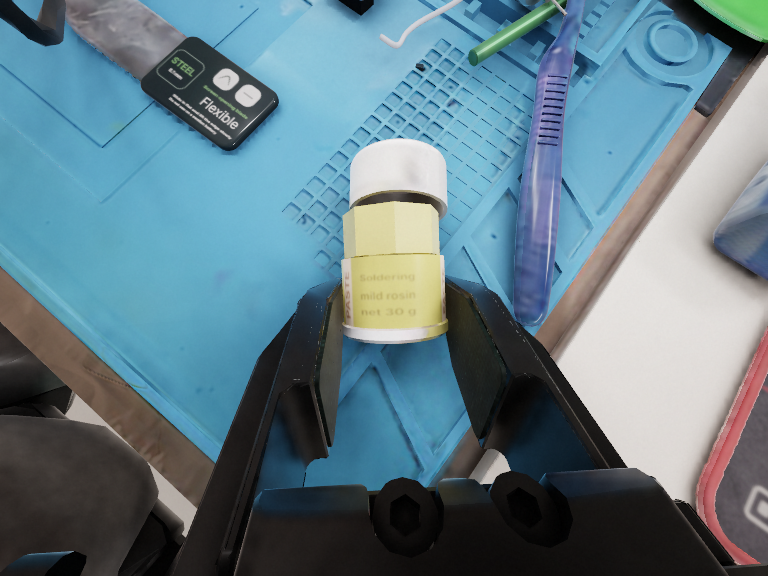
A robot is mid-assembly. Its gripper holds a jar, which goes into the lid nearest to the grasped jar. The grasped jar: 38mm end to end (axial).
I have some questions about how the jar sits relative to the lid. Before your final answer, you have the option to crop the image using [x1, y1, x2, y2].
[250, 100, 540, 390]
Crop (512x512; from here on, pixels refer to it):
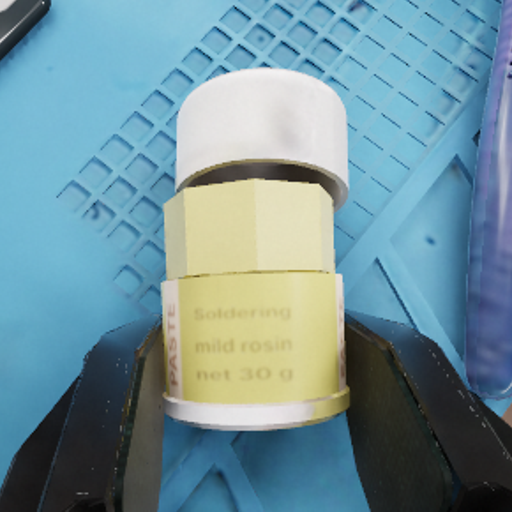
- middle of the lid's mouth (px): (261, 200)
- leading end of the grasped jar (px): (248, 201)
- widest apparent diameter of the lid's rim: 159 px
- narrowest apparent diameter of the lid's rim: 66 px
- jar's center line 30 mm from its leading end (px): (254, 365)
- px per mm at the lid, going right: 4.9
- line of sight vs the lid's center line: 66.6°
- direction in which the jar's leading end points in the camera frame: [-0.04, -1.00, -0.04]
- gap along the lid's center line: 4 mm
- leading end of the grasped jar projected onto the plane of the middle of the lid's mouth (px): (248, 178)

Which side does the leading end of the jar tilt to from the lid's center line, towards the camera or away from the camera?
towards

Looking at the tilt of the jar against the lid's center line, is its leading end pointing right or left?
left

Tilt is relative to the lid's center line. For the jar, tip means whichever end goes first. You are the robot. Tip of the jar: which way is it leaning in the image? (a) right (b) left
b

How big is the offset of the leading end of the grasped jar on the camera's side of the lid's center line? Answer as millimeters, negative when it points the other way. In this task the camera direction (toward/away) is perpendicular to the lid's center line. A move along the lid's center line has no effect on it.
10
